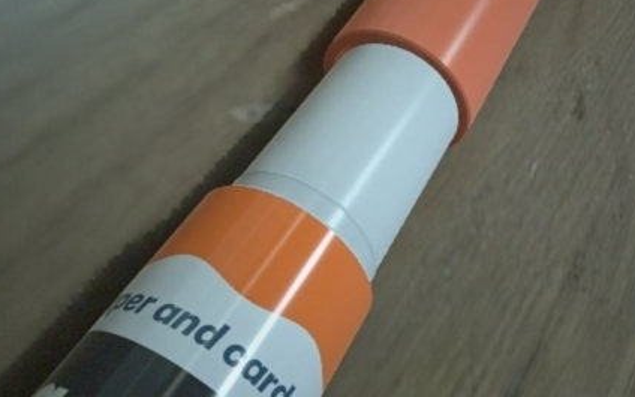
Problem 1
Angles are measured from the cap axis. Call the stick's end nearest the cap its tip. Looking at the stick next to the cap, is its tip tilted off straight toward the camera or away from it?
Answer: Its tip is tilted off away from the camera.
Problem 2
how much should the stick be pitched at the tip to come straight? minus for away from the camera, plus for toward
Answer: +7°
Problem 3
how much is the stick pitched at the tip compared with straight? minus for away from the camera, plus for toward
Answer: -7°
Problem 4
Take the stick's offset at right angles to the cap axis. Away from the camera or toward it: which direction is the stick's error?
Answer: Toward the camera.
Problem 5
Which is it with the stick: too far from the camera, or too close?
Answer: Too close to the camera, 1.7 mm.
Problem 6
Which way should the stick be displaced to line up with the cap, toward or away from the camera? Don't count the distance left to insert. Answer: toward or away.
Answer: away
